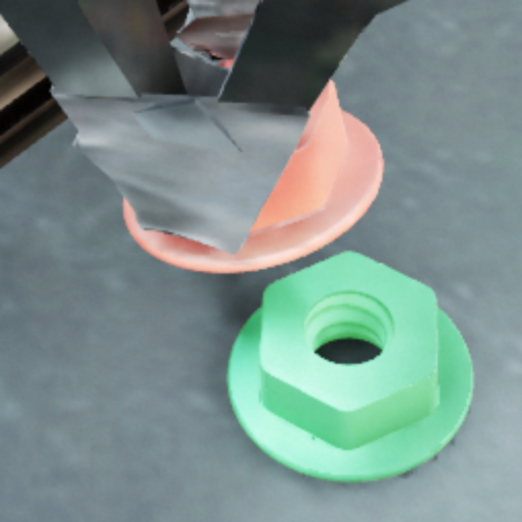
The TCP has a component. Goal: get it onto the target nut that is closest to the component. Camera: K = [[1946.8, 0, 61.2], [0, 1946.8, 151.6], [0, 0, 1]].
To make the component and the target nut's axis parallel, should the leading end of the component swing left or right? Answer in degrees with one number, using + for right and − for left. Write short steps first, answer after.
Leading end at (252, 188)
10 mm back along its center line: (236, 128)
If it were straight, that would be at (249, 138)
The difference has a component of 12.1 px left
At about 7.88 px/mm, that's 12.1 / 7.88 = 1.5 mm
Its tail end leans asin(1.5 / 10) = 9° that way, so its leading end points right
Final answer: -9
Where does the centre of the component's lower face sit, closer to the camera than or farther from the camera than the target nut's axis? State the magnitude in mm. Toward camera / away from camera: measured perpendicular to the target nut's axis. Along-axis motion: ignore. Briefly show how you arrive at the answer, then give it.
Leading end at (252, 188), target nut at (347, 326)
Gap along the axis ≈ 23.1 mm
Pushed straight on, it lands at (260, 293)
Its miss has a component of 36.4 px farther from the camera
Scale that way ≈ 5.9 px/mm
Offset = 36.4 / 5.9 = 6.2 mm
Final answer: 6.2 mm farther
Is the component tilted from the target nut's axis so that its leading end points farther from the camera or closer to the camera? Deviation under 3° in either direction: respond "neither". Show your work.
Leading end at (252, 188)
10 mm back along its center line: (236, 128)
If it were straight, that would be at (249, 138)
The difference has a component of 13.1 px farther from the camera
At about 5.94 px/mm, that's 13.1 / 5.94 = 2.2 mm
Its tail end leans asin(2.2 / 10) = 13° that way, so its leading end points closer to the camera
Final answer: Closer
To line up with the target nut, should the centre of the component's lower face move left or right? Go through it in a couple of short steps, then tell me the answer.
Leading end at (252, 188), target nut at (347, 326)
Gap along the axis ≈ 23.1 mm
Pushed straight on, it lands at (260, 293)
Its miss has a component of 85.4 px left
Scale that way ≈ 7.28 px/mm
Offset = 85.4 / 7.28 = 11.7 mm
Final answer: Right
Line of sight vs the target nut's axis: 35°
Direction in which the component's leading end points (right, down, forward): [0.26, 0.78, 0.57]
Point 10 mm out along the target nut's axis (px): (347, 283)
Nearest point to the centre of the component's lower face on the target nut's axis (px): (345, 222)
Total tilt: 16°
